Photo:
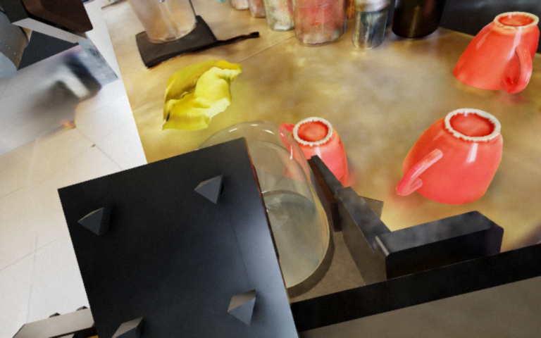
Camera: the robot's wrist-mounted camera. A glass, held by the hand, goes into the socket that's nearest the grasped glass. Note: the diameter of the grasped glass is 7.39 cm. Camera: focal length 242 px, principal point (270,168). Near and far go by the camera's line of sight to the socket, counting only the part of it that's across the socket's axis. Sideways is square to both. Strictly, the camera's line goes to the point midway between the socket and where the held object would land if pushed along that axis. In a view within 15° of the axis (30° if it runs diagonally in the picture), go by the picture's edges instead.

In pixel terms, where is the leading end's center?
(275,232)

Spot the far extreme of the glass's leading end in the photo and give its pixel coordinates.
(257,193)

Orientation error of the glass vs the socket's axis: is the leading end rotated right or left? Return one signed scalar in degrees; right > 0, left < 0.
+1

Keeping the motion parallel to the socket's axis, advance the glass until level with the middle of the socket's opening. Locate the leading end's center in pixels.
(275,234)

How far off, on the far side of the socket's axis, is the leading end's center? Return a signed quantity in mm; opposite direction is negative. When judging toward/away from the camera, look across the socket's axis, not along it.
+4.6

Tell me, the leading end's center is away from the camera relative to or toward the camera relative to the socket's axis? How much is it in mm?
4.6 mm away

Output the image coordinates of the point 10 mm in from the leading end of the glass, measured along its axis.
(272,226)

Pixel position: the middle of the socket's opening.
(279,239)

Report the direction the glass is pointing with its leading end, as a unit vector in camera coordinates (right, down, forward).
[0.21, 0.61, 0.76]

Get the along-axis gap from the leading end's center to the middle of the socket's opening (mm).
3.0

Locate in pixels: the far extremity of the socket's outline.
(260,198)

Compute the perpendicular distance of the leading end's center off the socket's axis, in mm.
4.6
